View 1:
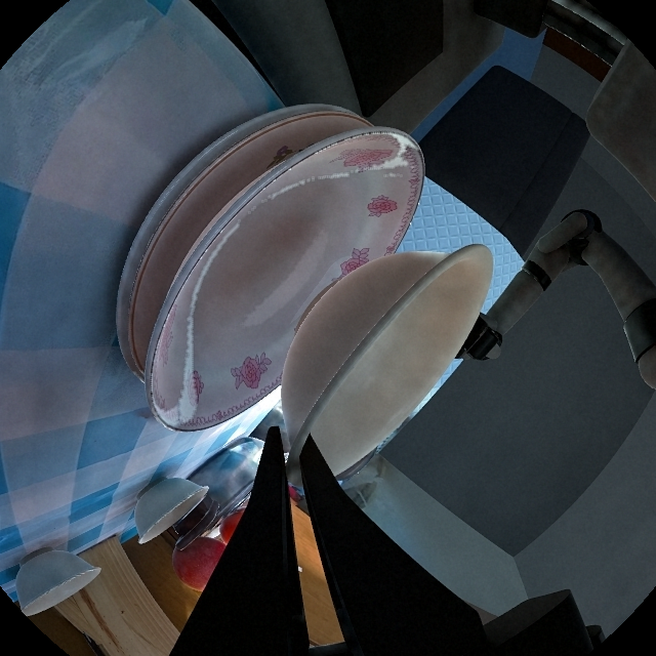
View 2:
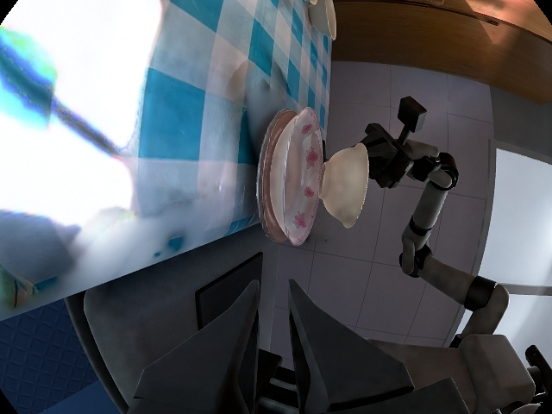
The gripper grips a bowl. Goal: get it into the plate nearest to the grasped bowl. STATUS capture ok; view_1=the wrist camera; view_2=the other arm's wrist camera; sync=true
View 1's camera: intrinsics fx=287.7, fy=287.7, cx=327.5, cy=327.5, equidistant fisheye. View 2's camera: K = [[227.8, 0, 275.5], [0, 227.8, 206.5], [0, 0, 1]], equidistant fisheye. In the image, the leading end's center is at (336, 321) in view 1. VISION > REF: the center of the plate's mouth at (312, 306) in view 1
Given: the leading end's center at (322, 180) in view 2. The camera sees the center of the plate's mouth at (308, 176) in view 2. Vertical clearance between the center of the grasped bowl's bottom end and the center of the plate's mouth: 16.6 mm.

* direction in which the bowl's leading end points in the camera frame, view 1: [-0.65, -0.56, 0.52]
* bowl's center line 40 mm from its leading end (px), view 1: (404, 378)
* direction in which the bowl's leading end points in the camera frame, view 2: [-0.99, -0.15, 0.05]

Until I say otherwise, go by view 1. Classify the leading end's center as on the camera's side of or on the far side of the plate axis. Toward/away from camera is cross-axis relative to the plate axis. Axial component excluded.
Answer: camera's side

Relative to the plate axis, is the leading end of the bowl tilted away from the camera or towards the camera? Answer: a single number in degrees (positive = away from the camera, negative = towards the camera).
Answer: 19.1

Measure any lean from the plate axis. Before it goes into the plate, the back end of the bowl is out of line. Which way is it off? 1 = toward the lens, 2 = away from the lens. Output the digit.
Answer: 1
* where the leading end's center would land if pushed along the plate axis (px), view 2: (310, 178)
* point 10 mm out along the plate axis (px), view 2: (315, 177)
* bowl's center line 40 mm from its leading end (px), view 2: (351, 185)
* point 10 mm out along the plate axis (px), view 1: (327, 319)

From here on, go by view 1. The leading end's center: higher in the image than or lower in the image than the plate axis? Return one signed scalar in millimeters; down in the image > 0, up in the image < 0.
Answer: -1.9

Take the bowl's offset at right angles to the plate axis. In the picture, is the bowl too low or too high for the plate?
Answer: It's too high in the picture.
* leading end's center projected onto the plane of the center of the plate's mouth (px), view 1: (310, 299)

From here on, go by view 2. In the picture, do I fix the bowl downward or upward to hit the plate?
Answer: Fix it upward in the picture.

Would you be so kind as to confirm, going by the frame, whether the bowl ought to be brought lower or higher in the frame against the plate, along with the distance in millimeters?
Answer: Higher, 3.0 mm
